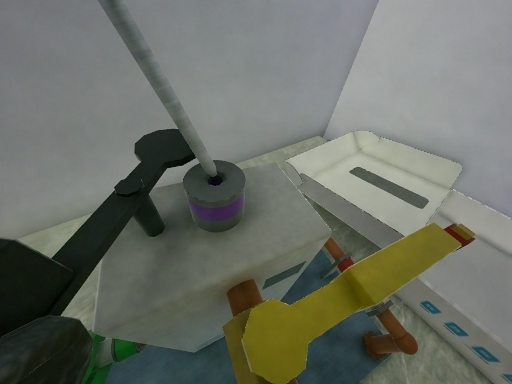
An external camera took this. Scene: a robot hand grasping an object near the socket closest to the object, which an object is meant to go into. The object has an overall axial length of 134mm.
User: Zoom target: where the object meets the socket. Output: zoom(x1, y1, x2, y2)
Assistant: zoom(160, 100, 260, 200)
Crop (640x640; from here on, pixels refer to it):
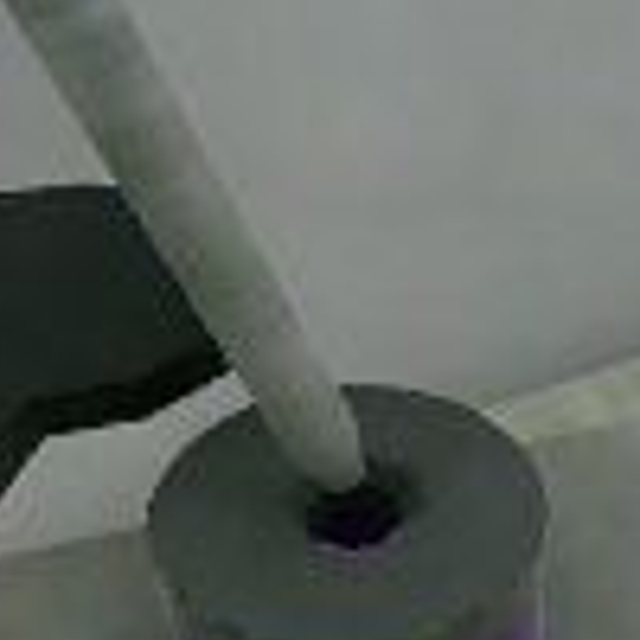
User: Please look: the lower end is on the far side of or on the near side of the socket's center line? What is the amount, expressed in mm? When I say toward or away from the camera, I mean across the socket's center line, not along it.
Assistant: 0.5 mm to the near side
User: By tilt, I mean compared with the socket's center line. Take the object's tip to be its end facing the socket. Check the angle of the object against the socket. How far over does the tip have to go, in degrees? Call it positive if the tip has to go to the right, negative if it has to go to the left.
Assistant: -20°
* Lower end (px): (347, 481)
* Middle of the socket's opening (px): (353, 500)
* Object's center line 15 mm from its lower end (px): (240, 300)
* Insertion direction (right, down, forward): [-0.09, 0.69, 0.72]
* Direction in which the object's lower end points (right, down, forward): [0.27, 0.66, 0.70]
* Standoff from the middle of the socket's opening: 2.3 mm
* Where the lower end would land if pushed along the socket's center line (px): (350, 505)
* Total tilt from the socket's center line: 21 degrees
